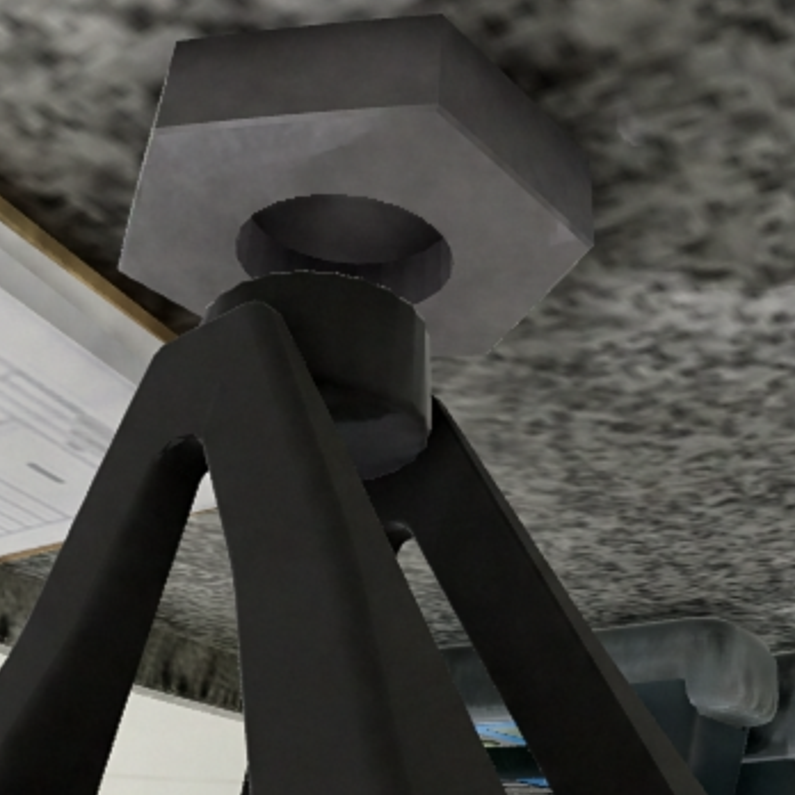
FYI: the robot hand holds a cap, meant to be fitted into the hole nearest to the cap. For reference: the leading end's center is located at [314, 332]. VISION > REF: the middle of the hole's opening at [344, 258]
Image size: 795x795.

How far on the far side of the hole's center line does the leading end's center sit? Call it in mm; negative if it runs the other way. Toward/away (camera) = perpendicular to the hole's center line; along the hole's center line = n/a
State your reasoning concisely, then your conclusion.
Leading end at [314, 332], hole at [344, 258]
Gap along the axis ≈ 15.2 mm
Pushed straight in, it lands at [326, 219]
Its miss has a component of 37.7 px to the near side
Scale that way ≈ 4.67 px/mm
Offset = 37.7 / 4.67 = 8.1 mm
Answer: -8.1
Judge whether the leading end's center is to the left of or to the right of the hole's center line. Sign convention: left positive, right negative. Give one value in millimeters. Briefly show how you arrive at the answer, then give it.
Leading end at [314, 332], hole at [344, 258]
Gap along the axis ≈ 15.2 mm
Pushed straight in, it lands at [326, 219]
Its miss has a component of 21.3 px left
Scale that way ≈ 8.36 px/mm
Offset = 21.3 / 8.36 = 2.5 mm
Answer: 2.5
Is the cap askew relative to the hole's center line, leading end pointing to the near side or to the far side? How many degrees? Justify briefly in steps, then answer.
If it were straight, the cap would be seen about 61° from end-on
It's seen about 58° from end-on
Its rear end leans 61 - 58 = 3° to the near side, so its leading end points to the far side
Answer: Far side, 3 deg
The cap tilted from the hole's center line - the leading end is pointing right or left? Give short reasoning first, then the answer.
Leading end at [314, 332]
10 mm back along its center line: [310, 413]
If it were straight, that would be at [305, 415]
The difference has a component of 4.3 px right
At about 9.54 px/mm, that's 4.3 / 9.54 = 0.5 mm
Its rear end leans asin(0.5 / 10) = 3° that way, so its leading end points left
Answer: Left
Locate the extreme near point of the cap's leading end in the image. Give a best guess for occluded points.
[319, 264]
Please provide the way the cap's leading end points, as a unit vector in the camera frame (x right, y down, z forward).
[0.02, -0.87, 0.48]
